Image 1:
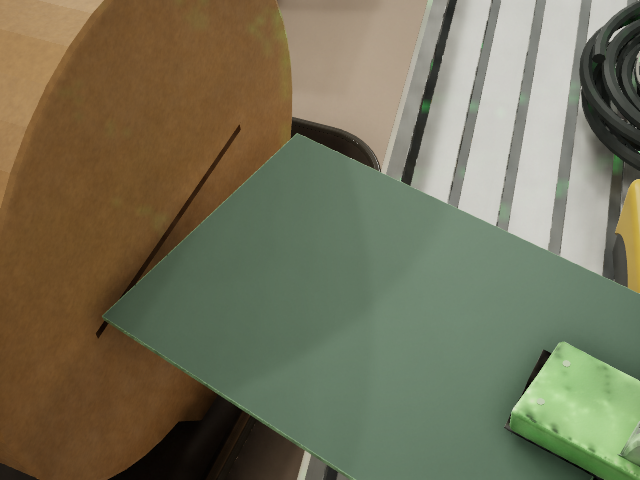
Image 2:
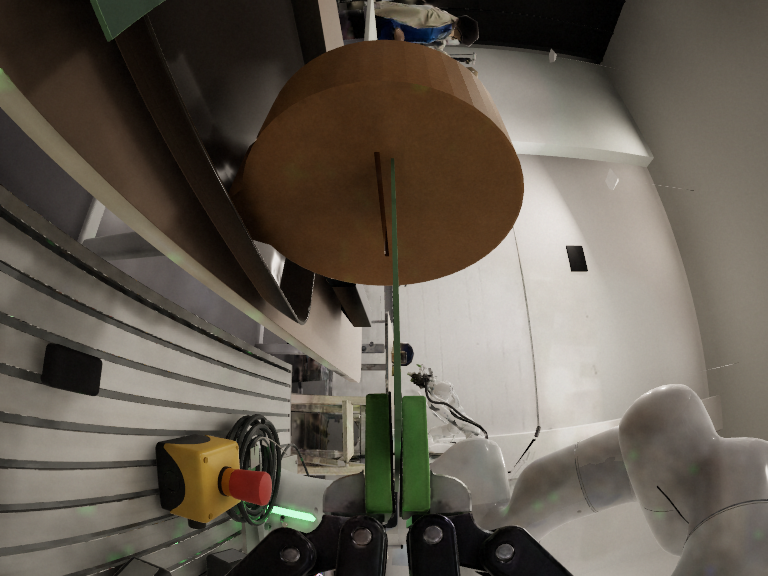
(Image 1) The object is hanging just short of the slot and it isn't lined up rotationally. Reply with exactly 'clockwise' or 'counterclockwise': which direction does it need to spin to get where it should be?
counterclockwise
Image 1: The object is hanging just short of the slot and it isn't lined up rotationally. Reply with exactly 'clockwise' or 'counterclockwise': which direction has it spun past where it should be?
clockwise
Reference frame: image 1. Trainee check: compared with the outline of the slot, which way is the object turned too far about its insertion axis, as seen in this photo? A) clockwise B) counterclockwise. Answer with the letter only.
A
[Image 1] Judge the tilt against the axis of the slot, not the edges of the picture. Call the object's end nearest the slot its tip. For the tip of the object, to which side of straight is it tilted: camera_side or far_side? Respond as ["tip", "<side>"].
["tip", "far_side"]
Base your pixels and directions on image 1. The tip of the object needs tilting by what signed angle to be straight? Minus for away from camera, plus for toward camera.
+8°
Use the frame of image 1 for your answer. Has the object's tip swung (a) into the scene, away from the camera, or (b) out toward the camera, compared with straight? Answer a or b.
a
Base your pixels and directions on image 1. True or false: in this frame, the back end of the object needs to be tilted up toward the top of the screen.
True
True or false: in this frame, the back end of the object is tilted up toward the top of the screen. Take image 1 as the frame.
False
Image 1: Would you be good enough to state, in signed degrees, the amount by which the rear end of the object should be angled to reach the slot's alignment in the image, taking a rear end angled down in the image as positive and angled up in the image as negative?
-10°
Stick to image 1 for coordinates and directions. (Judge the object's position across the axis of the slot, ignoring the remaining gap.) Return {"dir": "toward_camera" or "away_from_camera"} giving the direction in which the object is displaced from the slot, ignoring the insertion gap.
{"dir": "toward_camera"}
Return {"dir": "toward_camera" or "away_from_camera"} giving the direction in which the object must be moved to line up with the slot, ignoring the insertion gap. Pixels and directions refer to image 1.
{"dir": "away_from_camera"}
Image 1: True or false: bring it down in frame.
True
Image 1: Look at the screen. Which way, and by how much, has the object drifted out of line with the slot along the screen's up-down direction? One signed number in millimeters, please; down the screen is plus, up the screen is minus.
-3.6 mm
